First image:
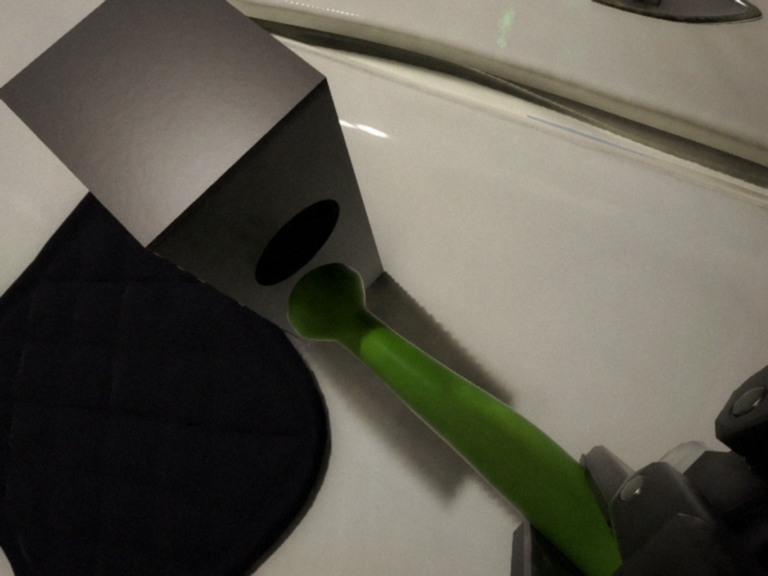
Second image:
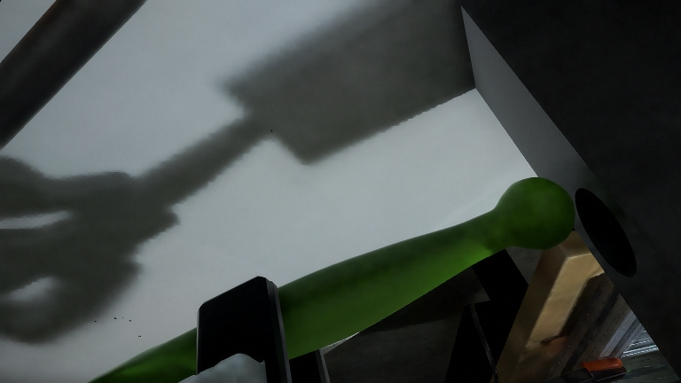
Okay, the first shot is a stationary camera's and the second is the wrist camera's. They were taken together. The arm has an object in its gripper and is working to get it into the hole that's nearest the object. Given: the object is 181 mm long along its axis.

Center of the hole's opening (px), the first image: (299, 243)
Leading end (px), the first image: (301, 279)
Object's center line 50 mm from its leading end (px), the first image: (454, 421)
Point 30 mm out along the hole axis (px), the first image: (393, 328)
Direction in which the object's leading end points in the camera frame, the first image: [-0.73, -0.65, 0.19]
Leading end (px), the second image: (571, 200)
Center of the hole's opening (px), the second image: (603, 232)
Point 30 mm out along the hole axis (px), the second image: (486, 285)
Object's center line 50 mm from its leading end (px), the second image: (380, 278)
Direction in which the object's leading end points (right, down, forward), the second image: [0.89, -0.41, -0.19]
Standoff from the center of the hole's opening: 3 mm
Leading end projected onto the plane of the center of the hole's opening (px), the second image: (583, 194)
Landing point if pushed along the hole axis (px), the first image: (293, 271)
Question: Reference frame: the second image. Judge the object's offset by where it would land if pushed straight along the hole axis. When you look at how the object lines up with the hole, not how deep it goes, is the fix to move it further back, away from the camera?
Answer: Yes
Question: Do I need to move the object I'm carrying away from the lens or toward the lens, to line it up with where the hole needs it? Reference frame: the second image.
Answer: I need to move it away from the lens.
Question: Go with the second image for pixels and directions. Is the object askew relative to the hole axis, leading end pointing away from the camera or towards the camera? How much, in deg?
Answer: Towards, 1 degree
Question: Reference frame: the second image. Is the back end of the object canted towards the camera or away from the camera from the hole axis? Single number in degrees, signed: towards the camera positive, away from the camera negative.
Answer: -1
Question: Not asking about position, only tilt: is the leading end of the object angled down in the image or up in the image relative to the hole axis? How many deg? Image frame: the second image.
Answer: Down, 3 degrees
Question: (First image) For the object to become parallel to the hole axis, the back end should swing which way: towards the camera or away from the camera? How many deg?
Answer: Towards, 3 degrees
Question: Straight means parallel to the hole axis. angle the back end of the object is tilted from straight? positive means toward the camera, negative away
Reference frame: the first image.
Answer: -3°
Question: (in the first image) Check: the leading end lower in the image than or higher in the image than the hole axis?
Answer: Lower
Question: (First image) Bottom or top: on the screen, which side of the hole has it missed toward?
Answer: bottom
